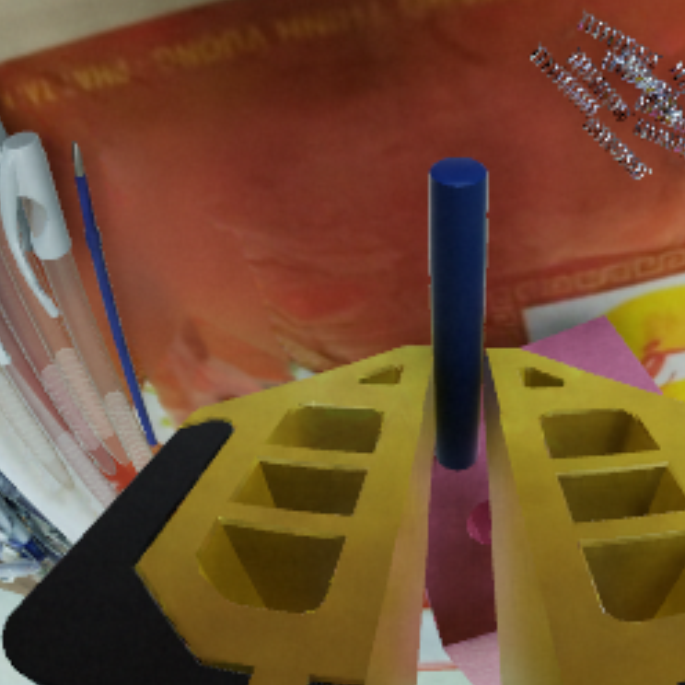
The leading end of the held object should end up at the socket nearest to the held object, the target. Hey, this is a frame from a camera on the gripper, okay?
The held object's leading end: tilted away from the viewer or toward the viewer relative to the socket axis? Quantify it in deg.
4° away

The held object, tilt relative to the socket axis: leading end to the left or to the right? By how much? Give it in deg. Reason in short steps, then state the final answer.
Leading end at (457, 455)
50 mm back along its center line: (458, 204)
If it were straight, that would be at (369, 209)
The difference has a component of 84.8 px to the right
At about 8.59 px/mm, that's 84.8 / 8.59 = 9.9 mm
Its tail end leans asin(9.9 / 50) = 11° that way, so its leading end points to the left
Answer: 11° left

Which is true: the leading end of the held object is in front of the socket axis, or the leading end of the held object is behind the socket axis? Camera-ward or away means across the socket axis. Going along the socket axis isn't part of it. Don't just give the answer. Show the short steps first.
Leading end at (457, 455), socket at (495, 521)
Gap along the axis ≈ 21.5 mm
Pushed straight in, it lands at (481, 516)
Its miss has a component of 9.5 px away from the viewer
Scale that way ≈ 4.4 px/mm
Offset = 9.5 / 4.4 = 2.2 mm
Answer: Behind
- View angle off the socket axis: 30°
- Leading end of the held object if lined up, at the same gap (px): (473, 461)
